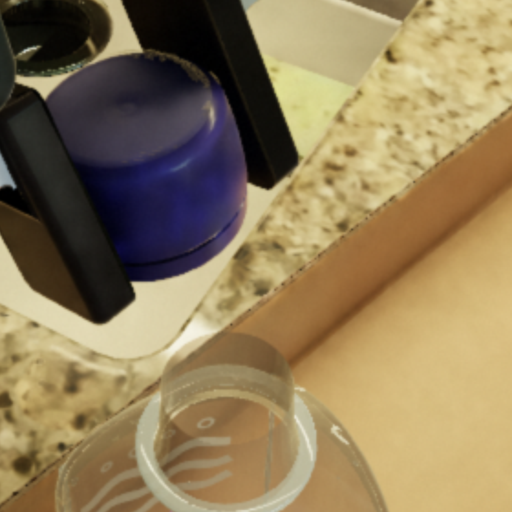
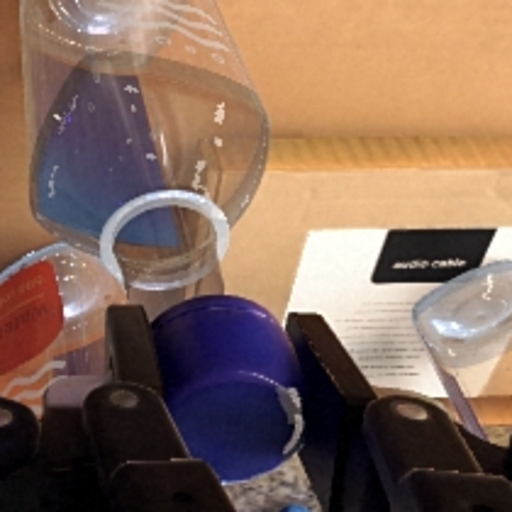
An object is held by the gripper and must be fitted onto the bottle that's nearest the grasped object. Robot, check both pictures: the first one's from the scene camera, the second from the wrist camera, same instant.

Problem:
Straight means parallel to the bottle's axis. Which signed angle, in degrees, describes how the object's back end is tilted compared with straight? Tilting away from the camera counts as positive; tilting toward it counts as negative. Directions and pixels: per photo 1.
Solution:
+3.7°

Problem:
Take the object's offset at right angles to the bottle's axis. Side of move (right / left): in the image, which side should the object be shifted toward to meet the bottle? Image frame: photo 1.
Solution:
Right

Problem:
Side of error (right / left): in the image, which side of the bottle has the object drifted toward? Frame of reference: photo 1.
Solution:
Left

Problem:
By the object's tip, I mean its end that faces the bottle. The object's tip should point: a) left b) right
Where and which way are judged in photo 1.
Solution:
a

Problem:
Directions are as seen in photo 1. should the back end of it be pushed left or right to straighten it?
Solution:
right

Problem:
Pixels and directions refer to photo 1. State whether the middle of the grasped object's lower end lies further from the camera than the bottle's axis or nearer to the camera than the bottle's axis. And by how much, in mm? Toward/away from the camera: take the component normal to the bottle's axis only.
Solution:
11.7 mm further

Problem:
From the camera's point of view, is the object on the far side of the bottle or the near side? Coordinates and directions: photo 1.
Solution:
The far side

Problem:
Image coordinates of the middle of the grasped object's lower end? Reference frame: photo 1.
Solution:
(154, 213)

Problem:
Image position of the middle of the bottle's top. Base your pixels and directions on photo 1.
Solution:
(227, 386)

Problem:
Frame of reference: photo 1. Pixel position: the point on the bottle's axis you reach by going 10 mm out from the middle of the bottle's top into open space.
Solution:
(228, 353)

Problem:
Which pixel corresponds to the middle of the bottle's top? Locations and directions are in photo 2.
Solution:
(176, 295)

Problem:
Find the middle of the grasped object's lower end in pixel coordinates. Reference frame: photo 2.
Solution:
(211, 352)

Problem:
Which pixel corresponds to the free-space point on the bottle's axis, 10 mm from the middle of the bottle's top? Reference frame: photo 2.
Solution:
(183, 326)

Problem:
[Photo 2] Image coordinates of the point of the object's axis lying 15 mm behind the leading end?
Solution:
(223, 406)

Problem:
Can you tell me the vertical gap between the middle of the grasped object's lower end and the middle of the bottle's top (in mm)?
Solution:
31.8

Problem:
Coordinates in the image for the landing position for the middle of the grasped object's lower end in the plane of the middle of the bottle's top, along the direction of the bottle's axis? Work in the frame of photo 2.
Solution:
(183, 244)

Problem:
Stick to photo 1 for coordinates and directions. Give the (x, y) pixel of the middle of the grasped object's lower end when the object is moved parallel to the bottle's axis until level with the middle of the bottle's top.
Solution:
(161, 332)
